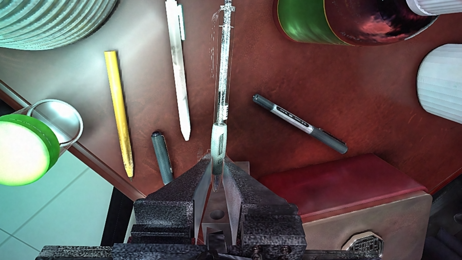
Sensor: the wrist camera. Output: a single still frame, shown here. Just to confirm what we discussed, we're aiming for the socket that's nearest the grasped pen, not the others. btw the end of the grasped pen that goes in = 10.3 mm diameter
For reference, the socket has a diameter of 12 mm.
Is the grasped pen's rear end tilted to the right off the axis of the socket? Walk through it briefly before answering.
Leading end at (215, 191)
50 mm back along its center line: (219, 131)
If it were straight, that would be at (208, 132)
The difference has a component of 10.5 px to the right
At about 1.39 px/mm, that's 10.5 / 1.39 = 7.6 mm
Its rear end leans asin(7.6 / 50) = 9° that way, so its leading end points to the left
So: yes
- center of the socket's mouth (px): (217, 214)
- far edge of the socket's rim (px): (216, 209)
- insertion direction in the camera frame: [0.07, 0.93, 0.36]
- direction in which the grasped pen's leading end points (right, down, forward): [-0.08, 0.94, 0.34]
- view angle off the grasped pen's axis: 57°
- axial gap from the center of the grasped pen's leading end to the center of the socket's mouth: 20.5 mm
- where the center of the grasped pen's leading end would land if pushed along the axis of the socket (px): (217, 212)
